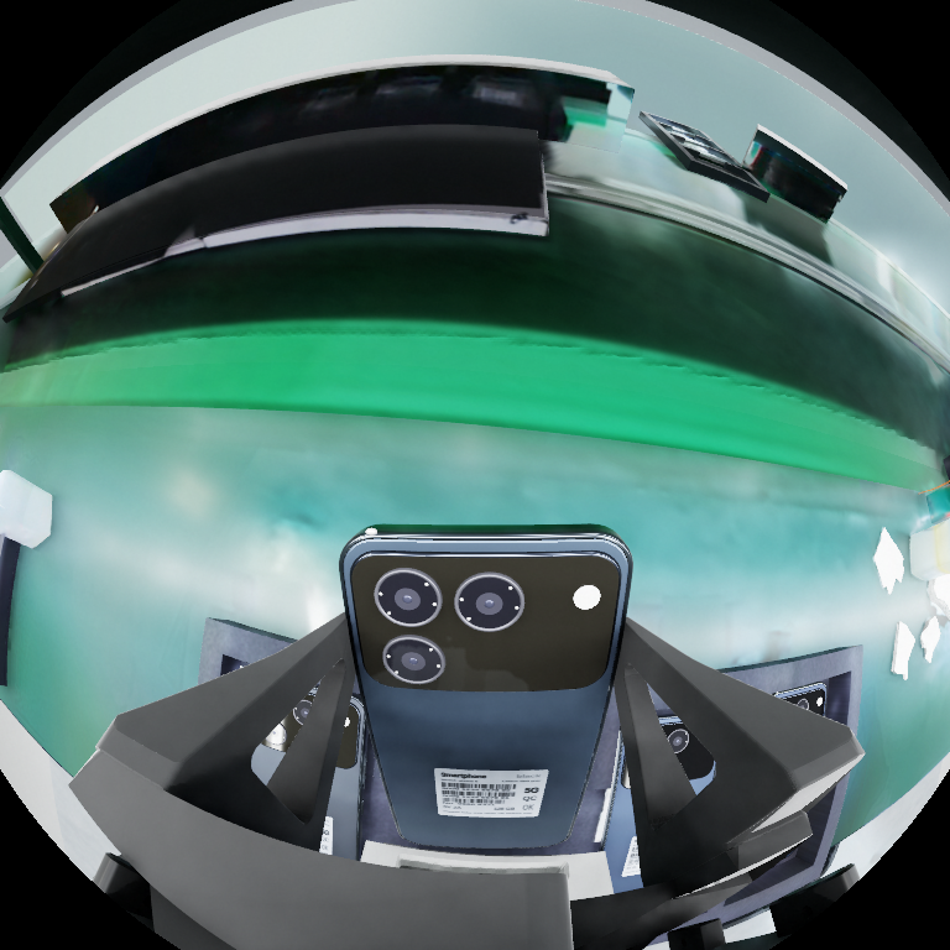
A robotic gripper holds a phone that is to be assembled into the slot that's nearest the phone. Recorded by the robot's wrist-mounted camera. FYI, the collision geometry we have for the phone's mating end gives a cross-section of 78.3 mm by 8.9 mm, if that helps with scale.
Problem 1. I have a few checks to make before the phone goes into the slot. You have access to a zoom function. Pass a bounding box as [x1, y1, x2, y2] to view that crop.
[280, 460, 760, 940]
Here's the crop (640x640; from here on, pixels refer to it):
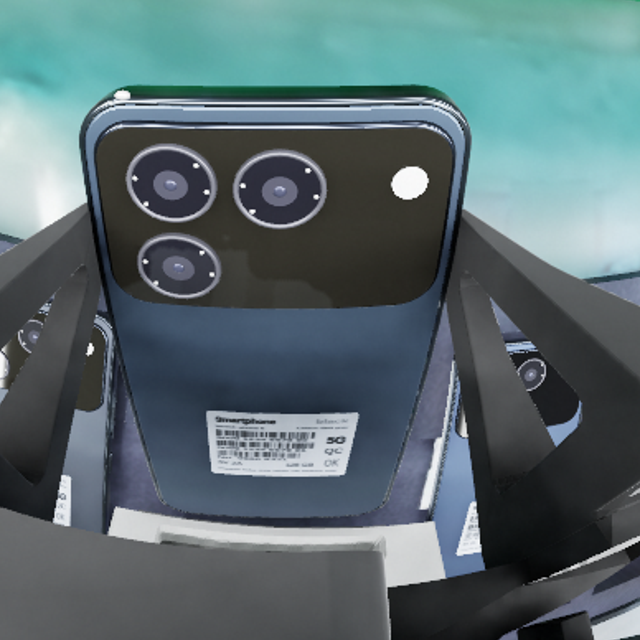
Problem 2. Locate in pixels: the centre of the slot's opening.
(272, 549)
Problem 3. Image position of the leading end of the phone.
(274, 509)
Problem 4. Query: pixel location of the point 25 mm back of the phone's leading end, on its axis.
(274, 480)
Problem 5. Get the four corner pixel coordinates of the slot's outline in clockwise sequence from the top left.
(157, 523), (384, 534), (388, 560), (152, 549)
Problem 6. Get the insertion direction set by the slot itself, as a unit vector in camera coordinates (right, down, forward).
[-0.10, 0.98, 0.20]
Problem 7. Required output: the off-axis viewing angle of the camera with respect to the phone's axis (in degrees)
25.5
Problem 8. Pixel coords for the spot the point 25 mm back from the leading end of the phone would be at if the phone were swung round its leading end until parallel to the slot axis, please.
(283, 482)
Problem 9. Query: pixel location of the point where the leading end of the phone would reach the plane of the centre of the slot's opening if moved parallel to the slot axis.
(272, 517)
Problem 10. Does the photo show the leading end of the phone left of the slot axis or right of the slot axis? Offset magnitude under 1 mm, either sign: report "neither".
Left
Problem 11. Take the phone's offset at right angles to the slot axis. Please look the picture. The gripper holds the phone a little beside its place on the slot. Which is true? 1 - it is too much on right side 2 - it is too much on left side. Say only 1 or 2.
2
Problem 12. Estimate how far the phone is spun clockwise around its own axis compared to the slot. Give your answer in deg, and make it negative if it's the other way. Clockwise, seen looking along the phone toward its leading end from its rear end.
0.2
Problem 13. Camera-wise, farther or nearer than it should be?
Farther
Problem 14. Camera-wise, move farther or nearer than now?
Nearer
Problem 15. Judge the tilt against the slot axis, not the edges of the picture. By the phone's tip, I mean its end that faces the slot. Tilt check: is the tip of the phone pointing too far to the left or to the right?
right
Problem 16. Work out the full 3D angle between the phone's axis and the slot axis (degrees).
6.9
